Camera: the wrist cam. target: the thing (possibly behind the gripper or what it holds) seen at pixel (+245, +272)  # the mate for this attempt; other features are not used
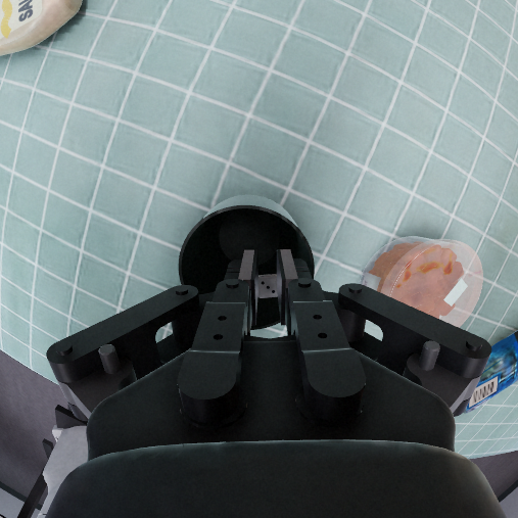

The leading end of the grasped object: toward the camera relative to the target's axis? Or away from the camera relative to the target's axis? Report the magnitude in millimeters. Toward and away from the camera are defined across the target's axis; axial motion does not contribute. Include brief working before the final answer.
Leading end at (267, 284), target at (245, 272)
Gap along the axis ≈ 4.7 mm
Pushed straight in, it lands at (267, 280)
Its miss has a component of 7.5 px away from the camera
Scale that way ≈ 1.63 px/mm
Offset = 7.5 / 1.63 = 4.6 mm
=> 4.6 mm away
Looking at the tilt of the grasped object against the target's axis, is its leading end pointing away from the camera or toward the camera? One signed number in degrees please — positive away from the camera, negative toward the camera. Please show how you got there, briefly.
If it were straight, the grasped object would be seen about 26° from end-on
It's seen about 8° from end-on
Its back end leans 26 - 8 = 18° toward the camera, so its leading end points away from the camera
=> 18
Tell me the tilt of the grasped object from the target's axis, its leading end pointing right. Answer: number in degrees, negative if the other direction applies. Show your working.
Leading end at (267, 284)
10 mm back along its center line: (268, 286)
If it were straight, that would be at (268, 292)
The difference has a component of 0.3 px left
At about 1.95 px/mm, that's 0.3 / 1.95 = 0.2 mm
Its back end leans asin(0.2 / 10) = 1° that way, so its leading end points right
=> 1
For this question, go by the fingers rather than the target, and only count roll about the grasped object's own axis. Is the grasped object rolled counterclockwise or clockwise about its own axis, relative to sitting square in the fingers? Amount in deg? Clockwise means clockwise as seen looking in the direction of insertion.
4 deg counterclockwise
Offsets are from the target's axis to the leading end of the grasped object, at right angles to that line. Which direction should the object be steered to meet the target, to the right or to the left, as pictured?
It should be steered to the left.
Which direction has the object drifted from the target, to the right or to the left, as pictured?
It has drifted to the right.
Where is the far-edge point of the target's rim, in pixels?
(246, 327)
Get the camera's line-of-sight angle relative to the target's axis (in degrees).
24
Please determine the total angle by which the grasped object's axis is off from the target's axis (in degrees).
18
